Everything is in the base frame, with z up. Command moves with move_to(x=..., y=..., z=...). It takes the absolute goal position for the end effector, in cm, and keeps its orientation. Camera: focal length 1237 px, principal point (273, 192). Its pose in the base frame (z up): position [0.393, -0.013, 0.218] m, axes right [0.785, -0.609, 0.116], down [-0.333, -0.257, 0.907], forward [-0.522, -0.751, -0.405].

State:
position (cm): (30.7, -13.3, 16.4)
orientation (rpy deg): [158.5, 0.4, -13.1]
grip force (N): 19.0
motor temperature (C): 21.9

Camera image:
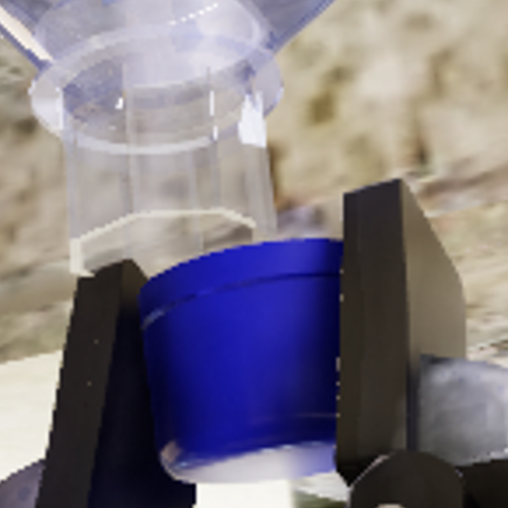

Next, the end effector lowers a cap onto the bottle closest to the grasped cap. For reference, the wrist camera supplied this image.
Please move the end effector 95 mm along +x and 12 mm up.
move_to(x=40.2, y=-13.3, z=17.6)

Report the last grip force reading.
19.0 N

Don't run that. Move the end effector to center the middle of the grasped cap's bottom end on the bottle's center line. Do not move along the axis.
move_to(x=30.2, y=-12.2, z=16.4)
